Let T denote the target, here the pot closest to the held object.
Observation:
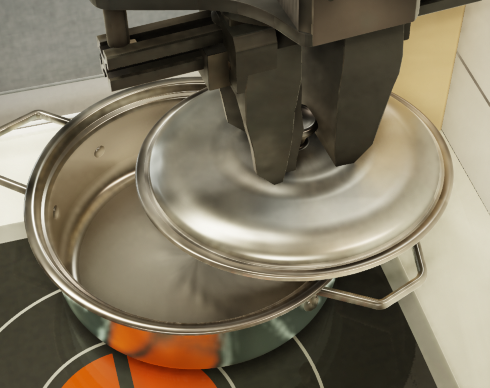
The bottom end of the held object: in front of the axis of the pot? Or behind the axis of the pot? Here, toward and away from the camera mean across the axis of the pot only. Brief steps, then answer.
Lower end at [292, 166], pot at [194, 190]
Gap along the axis ≈ 8.7 mm
Pushed straight in, it lands at [291, 186]
Its miss has a component of 3.3 px away from the viewer
Scale that way ≈ 2.55 px/mm
Offset = 3.3 / 2.55 = 1.3 mm
Answer: Behind
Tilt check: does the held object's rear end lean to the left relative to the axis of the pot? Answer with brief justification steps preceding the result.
Lower end at [292, 166]
10 mm back along its center line: [293, 139]
If it were straight, that would be at [294, 142]
The difference has a component of 1.0 px to the left
At about 3.57 px/mm, that's 1.0 / 3.57 = 0.3 mm
Its rear end leans asin(0.3 / 10) = 2° that way, so its lower end points to the right
Answer: Yes
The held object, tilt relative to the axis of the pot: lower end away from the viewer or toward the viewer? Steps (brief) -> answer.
If it were straight, the held object would be seen about 43° from end-on
It's seen about 49° from end-on
Its rear end leans 49 - 43 = 6° away from the viewer, so its lower end points toward the viewer
Answer: Toward
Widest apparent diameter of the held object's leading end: 317 px
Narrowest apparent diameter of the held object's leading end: 208 px
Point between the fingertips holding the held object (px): [296, 146]
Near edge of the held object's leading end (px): [299, 282]
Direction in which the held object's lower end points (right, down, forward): [0.04, 0.74, 0.67]
